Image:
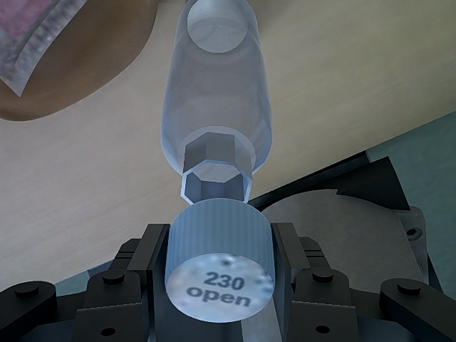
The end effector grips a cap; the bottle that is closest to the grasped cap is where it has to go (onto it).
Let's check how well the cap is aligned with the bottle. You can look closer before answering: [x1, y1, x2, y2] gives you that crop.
[80, 62, 360, 342]
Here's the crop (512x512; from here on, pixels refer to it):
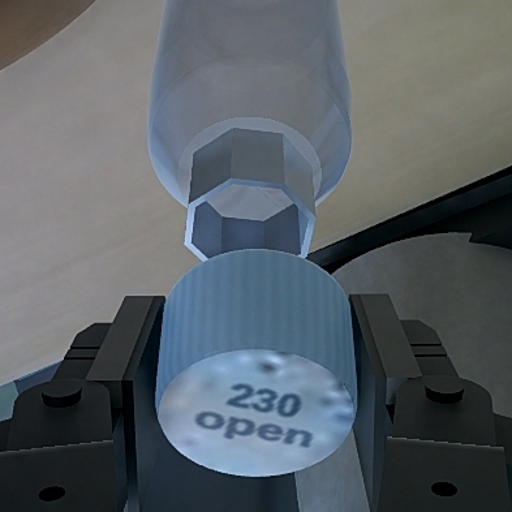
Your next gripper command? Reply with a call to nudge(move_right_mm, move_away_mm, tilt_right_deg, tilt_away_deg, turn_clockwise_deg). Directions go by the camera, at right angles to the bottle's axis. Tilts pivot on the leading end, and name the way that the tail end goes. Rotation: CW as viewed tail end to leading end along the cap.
nudge(-1.6, 5.1, 1, 1, 0)
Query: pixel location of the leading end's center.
(257, 318)
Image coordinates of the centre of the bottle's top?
(249, 231)
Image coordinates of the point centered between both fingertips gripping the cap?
(257, 359)
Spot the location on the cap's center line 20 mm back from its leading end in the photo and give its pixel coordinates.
(256, 406)
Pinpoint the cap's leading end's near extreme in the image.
(258, 246)
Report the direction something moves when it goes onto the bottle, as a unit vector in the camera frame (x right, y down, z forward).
[-0.01, -0.62, 0.79]
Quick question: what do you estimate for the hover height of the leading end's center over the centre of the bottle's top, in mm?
30 mm
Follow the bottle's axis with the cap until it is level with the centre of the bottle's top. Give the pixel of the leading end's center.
(257, 212)
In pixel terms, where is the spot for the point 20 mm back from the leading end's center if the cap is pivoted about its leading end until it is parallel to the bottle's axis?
(257, 407)
